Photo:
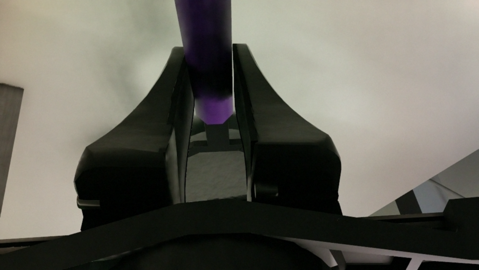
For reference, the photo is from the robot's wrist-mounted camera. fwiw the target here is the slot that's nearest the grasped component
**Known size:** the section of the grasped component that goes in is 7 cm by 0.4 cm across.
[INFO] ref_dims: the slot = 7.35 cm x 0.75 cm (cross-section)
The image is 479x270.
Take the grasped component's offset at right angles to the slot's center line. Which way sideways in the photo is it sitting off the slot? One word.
left
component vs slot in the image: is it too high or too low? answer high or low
high
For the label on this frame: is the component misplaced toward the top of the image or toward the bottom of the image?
Top
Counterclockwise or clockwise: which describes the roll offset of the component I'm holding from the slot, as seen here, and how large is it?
Clockwise, 5°.
